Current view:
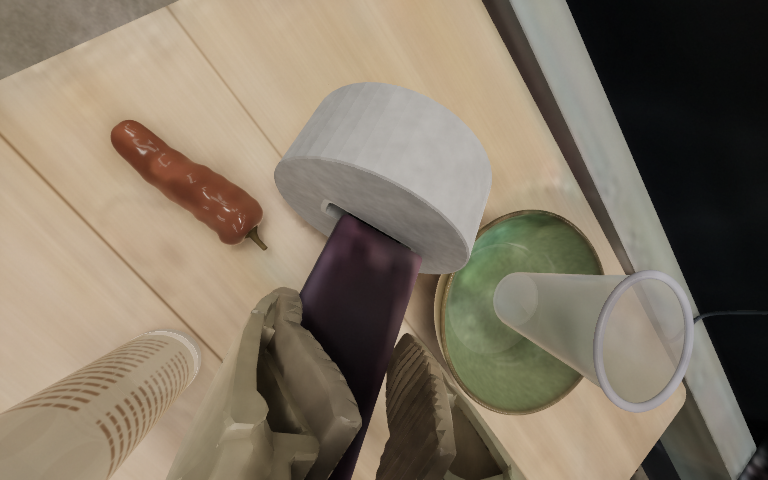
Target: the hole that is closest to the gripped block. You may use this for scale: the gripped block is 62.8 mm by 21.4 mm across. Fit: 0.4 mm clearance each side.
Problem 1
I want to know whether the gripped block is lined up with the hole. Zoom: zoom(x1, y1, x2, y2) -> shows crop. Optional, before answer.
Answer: zoom(290, 170, 540, 420)
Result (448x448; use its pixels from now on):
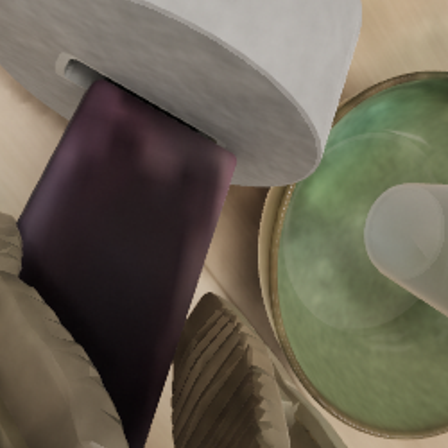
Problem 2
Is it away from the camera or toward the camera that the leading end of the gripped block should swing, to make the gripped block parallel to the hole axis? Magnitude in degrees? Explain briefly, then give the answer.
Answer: If it were straight, the gripped block would be seen about 70° from end-on
It's seen about 65° from end-on
Its tail end leans 70 - 65 = 5° toward the camera, so its leading end points away from the camera
Final answer: 5° toward
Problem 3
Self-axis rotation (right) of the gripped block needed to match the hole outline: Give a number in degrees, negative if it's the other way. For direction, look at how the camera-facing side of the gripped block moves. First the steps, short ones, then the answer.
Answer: Across its leading end, its midline runs from (92, 83) to (226, 159)
Matched to the hole, that would run from (92, 83) to (226, 159)
So it's rolled about 0°
Final answer: 0
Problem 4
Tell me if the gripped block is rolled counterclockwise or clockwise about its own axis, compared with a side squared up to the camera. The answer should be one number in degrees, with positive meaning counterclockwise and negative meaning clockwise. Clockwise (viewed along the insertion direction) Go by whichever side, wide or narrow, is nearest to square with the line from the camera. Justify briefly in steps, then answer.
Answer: Across its leading end, its midline runs from (92, 83) to (226, 159)
Square to the camera, that would run from (89, 92) to (235, 154)
So it's rolled about 16° clockwise
Final answer: -16
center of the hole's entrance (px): (139, 108)
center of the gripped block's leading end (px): (162, 123)
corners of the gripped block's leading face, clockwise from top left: (100, 74), (240, 154), (214, 164), (85, 92)
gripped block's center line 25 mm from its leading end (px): (138, 181)
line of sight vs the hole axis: 70°
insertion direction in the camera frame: [0.39, -0.86, 0.34]
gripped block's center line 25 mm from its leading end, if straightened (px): (136, 181)
